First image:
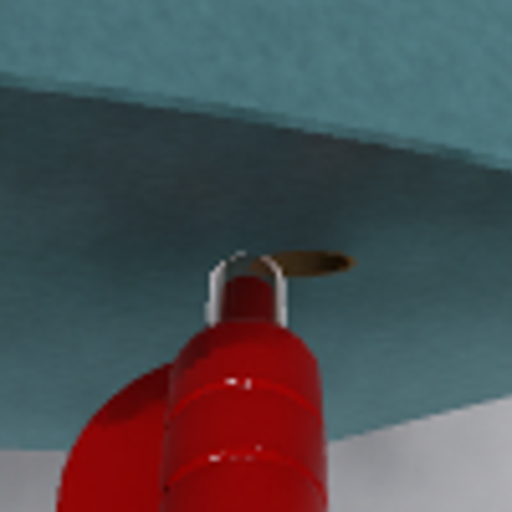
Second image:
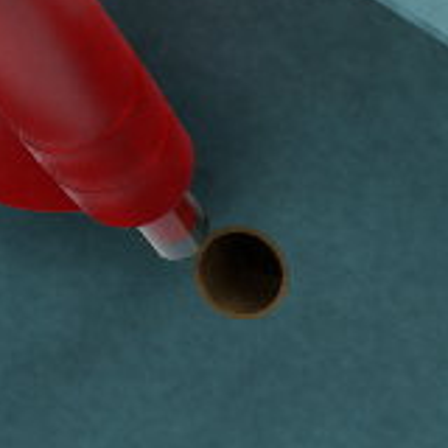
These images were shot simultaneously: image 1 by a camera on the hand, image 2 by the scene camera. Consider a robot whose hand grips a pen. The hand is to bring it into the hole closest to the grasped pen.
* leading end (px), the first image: [247, 274]
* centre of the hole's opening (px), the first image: [301, 264]
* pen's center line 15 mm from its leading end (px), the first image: [245, 396]
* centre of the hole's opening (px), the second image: [240, 273]
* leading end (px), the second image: [183, 236]
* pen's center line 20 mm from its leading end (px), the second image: [104, 130]
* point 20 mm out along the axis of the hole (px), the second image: [171, 353]
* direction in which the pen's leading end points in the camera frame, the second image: [0.26, 0.43, 0.86]
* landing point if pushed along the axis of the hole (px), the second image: [188, 230]
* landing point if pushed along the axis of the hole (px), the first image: [246, 254]

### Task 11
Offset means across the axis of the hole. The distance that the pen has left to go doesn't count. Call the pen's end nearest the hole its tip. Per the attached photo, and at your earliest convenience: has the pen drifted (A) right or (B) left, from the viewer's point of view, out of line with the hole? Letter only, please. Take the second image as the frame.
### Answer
B

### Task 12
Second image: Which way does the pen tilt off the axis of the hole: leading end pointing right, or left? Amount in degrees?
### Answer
5° right

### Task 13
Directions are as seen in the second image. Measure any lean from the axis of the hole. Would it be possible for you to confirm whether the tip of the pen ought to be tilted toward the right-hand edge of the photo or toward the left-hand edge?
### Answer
It ought to be tilted toward the left-hand edge.

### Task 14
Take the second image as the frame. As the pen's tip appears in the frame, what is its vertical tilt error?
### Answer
Tip tilted down

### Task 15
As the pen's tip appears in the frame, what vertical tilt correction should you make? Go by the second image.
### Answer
Tip tilted up

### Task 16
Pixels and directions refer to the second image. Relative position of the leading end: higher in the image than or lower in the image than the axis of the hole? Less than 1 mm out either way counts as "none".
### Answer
higher

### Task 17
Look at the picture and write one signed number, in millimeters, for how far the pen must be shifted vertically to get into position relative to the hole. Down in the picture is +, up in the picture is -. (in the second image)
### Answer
+3 mm

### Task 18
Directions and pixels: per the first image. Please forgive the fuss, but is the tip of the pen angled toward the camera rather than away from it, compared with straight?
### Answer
No

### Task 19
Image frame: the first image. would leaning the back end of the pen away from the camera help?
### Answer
yes

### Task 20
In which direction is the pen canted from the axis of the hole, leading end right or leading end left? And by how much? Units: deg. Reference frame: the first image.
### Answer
1° right
